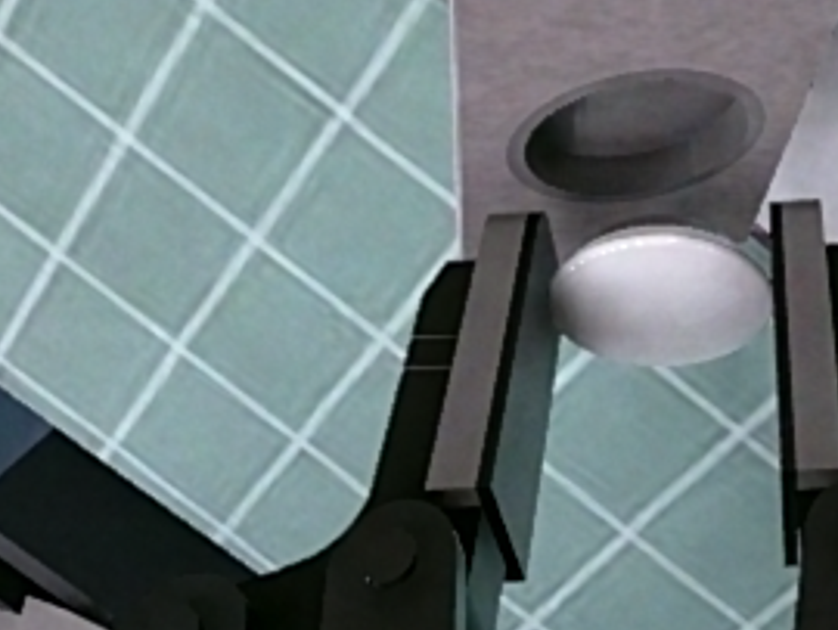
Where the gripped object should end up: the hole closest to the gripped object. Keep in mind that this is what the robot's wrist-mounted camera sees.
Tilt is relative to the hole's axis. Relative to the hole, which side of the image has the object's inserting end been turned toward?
Right
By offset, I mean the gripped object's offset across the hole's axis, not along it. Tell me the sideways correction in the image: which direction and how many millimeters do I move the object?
Left, 0.6 mm
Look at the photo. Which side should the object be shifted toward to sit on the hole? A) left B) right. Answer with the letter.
A
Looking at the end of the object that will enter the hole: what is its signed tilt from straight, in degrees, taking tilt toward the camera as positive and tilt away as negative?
-12°
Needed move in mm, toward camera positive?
8.6 mm
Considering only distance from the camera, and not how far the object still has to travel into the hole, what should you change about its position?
Move it closer to the camera
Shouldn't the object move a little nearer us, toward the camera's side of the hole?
Yes
